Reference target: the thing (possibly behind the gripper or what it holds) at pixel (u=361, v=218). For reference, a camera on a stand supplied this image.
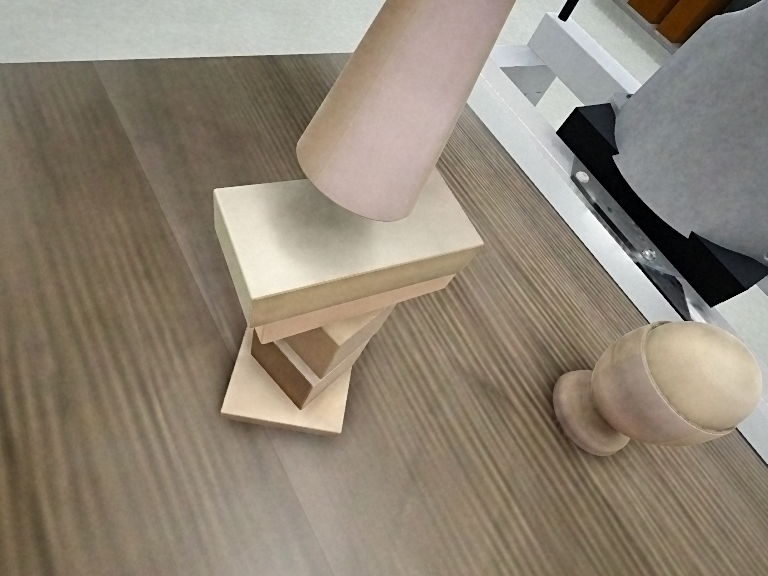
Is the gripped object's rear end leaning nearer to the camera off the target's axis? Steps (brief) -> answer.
Lower end at (356, 179)
20 mm back along its center line: (404, 73)
If it were straight, that would be at (391, 80)
The difference has a component of 14.5 px further from the camera
At about 3.63 px/mm, that's 14.5 / 3.63 = 4.0 mm
Its rear end leans asin(4.0 / 20) = 12° that way, so its lower end points nearer to the camera
Final answer: No

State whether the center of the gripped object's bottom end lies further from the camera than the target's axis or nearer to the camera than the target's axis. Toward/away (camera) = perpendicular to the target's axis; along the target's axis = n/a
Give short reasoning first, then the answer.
Lower end at (356, 179), target at (361, 218)
Gap along the axis ≈ 20.5 mm
Pushed straight on, it lands at (333, 244)
Its miss has a component of 35.1 px nearer to the camera
Scale that way ≈ 3.29 px/mm
Offset = 35.1 / 3.29 = 10.7 mm
Final answer: Nearer

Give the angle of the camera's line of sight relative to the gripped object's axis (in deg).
59

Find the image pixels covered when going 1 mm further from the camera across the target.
3.1

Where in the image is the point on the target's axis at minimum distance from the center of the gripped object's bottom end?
(388, 152)
